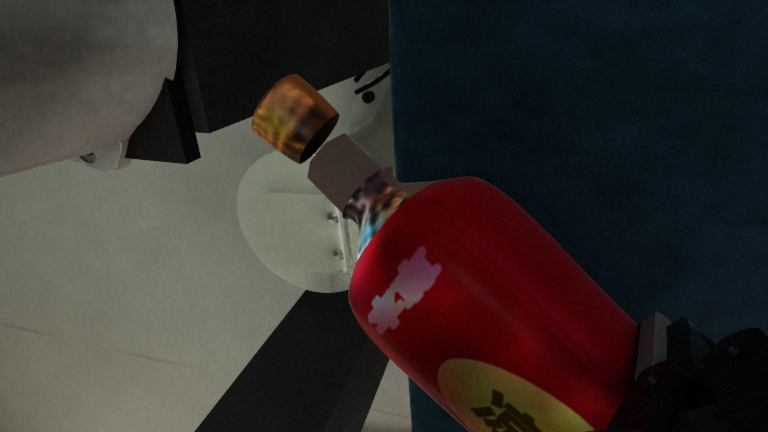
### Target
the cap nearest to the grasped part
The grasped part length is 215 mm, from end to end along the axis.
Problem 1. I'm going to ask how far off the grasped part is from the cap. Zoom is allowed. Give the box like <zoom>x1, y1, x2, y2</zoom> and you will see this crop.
<zoom>190, 40, 480, 330</zoom>
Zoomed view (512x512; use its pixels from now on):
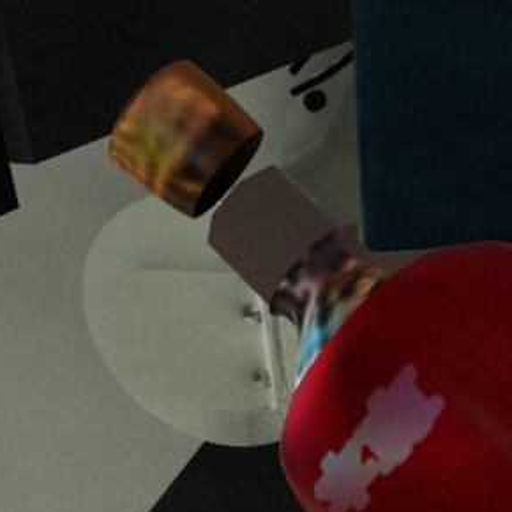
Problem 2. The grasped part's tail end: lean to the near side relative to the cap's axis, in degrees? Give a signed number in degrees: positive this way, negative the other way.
+17
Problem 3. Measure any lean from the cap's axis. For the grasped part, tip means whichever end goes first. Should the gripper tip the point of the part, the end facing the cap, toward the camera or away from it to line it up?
Toward the camera
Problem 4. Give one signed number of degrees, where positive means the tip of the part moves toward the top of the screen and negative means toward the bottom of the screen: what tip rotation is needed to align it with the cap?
-5
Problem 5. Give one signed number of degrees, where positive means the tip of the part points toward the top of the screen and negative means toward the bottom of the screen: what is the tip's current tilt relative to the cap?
5
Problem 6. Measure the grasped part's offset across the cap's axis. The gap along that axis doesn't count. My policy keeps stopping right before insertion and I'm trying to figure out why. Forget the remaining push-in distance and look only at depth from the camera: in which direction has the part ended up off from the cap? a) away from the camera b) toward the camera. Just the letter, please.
b
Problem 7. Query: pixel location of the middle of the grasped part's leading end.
(248, 207)
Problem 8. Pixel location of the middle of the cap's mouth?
(227, 175)
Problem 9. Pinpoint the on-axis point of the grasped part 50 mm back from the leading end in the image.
(402, 358)
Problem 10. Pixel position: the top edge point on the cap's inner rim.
(261, 132)
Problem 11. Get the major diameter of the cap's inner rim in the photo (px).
108 px
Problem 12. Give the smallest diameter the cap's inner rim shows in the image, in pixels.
21 px
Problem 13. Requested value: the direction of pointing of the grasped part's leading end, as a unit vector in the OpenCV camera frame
[-0.69, -0.68, 0.24]
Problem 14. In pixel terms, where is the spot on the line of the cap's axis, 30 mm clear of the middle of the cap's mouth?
(323, 253)
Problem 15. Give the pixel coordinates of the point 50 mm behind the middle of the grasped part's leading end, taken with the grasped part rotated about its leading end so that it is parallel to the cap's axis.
(415, 343)
